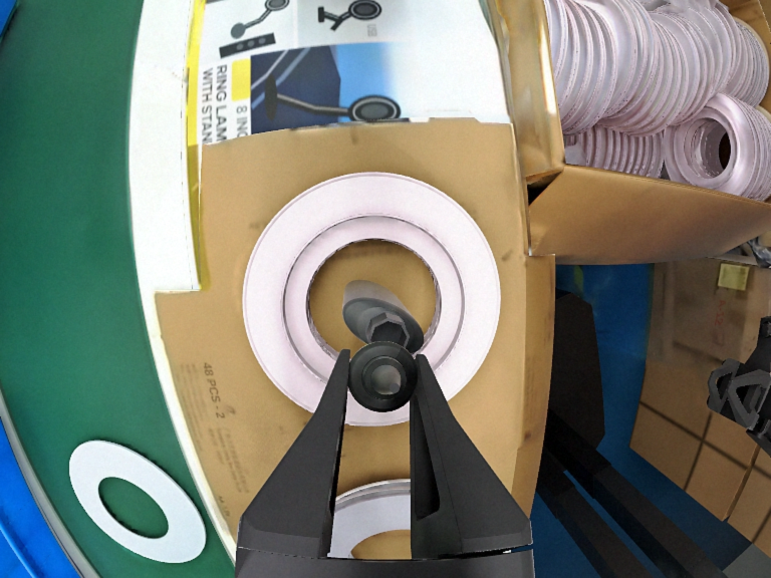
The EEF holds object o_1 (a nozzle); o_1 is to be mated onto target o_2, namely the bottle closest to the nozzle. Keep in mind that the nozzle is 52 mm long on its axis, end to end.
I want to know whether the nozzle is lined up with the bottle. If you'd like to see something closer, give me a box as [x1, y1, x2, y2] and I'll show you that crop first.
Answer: [210, 290, 490, 570]
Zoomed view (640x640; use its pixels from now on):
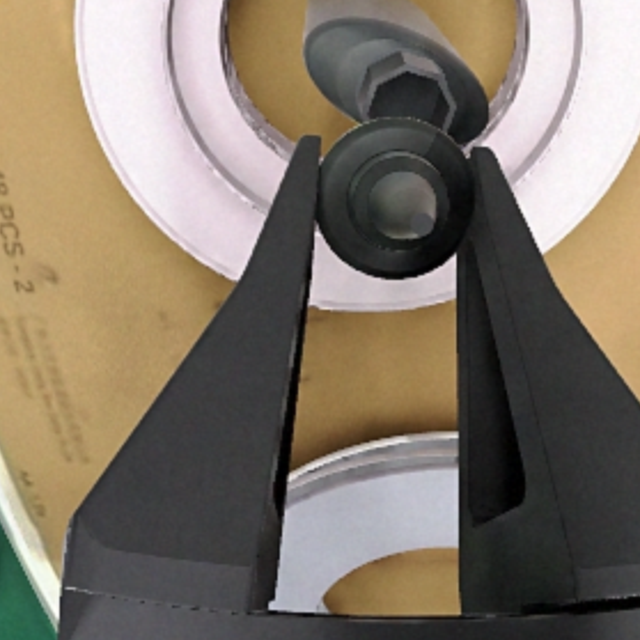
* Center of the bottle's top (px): x=408, y=110

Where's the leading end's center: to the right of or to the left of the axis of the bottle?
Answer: Left

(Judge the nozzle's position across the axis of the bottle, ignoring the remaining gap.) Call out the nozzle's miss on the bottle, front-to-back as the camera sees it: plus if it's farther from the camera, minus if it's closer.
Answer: +1.4 mm

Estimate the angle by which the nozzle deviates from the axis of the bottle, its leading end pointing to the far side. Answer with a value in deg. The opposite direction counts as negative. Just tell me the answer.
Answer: 18

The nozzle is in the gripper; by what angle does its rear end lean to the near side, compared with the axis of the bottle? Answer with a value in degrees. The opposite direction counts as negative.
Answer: 18
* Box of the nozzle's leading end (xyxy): [315, 119, 463, 265]
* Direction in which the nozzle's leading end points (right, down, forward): [-0.08, 0.17, 0.98]
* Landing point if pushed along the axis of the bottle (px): x=374, y=127
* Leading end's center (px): x=389, y=192
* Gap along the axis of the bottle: 37.5 mm
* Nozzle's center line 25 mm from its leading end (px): x=401, y=204
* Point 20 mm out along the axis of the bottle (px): x=420, y=140
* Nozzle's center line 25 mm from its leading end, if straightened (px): x=405, y=257
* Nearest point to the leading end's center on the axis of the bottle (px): x=432, y=172
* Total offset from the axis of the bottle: 8.4 mm
